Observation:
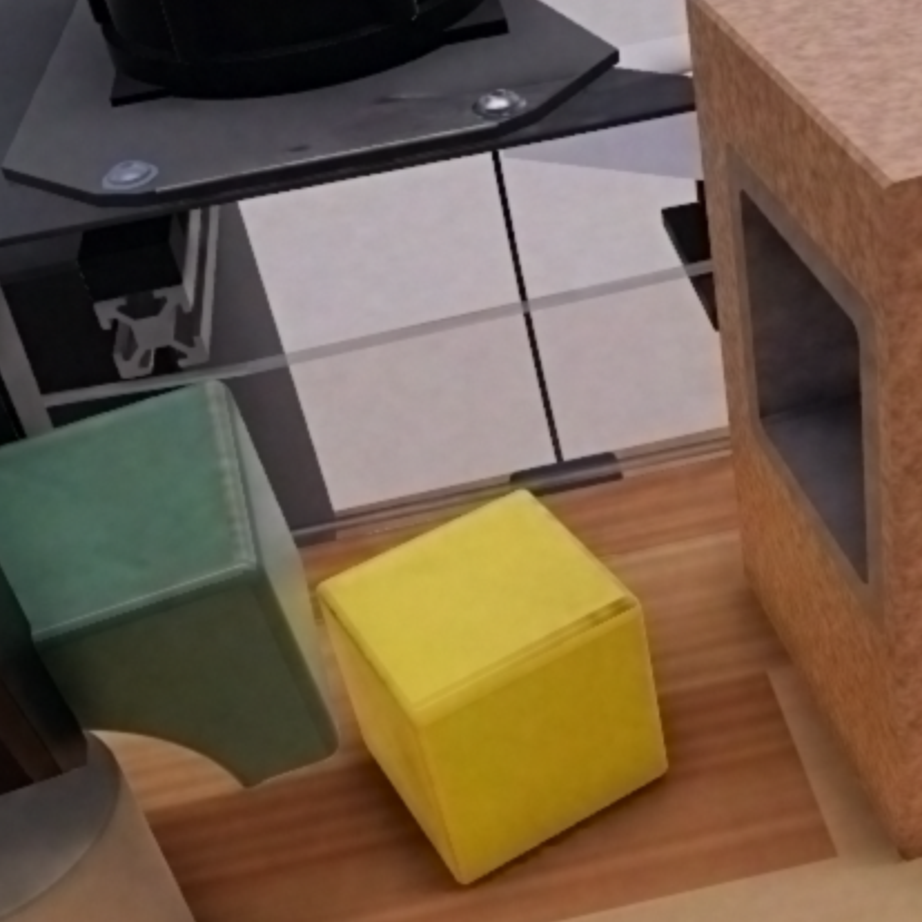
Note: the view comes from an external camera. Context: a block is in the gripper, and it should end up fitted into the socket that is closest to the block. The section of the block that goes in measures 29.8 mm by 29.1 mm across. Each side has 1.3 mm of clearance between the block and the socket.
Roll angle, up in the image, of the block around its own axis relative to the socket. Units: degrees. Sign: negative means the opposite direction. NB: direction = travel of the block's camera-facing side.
-6

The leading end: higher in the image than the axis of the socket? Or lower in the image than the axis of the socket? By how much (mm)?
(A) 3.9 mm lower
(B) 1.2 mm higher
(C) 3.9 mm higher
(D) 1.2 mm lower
A

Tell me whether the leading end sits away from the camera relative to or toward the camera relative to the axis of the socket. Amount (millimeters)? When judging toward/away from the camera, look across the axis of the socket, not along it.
Away, 0.9 mm

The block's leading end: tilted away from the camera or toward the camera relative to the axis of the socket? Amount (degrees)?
Toward, 1°

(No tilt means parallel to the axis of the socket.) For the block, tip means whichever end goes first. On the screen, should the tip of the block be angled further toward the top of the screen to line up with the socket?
No

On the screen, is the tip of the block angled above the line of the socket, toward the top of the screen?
Yes

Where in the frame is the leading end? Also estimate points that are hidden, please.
(285, 562)

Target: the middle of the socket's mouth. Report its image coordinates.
(802, 383)

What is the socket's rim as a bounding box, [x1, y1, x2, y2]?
[738, 183, 868, 591]

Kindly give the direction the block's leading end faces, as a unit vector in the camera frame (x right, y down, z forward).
[0.95, -0.31, 0.10]

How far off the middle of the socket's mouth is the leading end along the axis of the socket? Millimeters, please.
56.3 mm

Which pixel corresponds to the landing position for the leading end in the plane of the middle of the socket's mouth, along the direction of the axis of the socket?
(809, 419)

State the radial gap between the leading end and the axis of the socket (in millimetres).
4.0 mm
